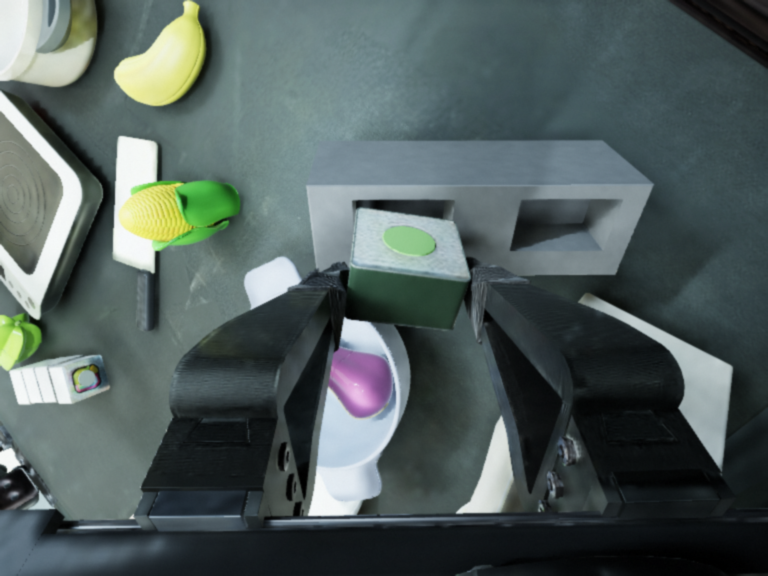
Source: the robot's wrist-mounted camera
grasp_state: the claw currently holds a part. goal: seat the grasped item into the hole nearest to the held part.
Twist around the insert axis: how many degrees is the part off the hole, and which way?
8.8°, clockwise
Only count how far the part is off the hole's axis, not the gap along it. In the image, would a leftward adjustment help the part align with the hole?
No
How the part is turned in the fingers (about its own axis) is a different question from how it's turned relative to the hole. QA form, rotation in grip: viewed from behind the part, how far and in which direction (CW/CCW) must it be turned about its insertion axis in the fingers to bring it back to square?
9.3° CCW
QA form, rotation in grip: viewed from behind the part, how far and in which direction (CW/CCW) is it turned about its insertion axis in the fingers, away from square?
9.3° CW
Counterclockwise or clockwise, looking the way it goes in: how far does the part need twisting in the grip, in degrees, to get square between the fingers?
counterclockwise, 9.3 degrees
